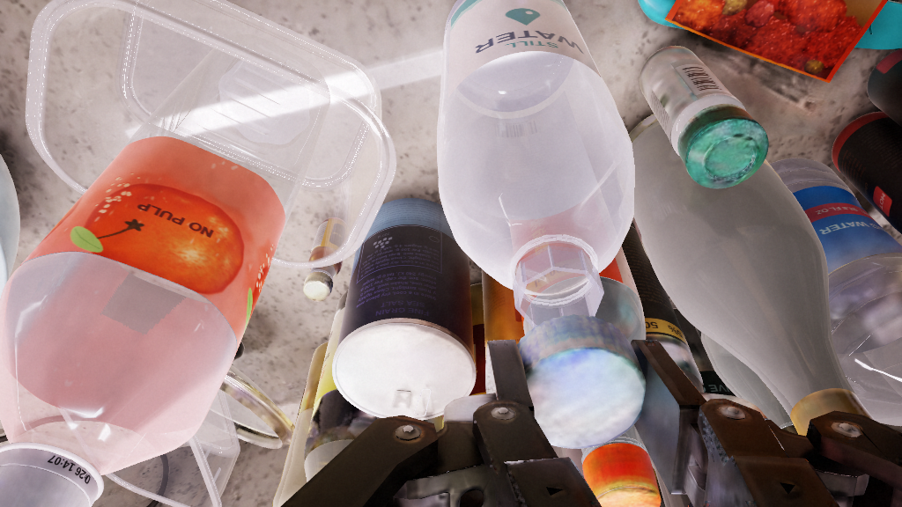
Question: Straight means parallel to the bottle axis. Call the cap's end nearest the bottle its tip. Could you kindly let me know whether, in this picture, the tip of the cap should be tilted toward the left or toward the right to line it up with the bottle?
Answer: The tip should be tilted toward the right.

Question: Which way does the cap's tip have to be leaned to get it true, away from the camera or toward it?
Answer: Toward

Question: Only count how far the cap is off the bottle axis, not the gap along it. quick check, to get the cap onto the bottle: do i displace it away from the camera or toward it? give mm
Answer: away from the camera, 6.2 mm
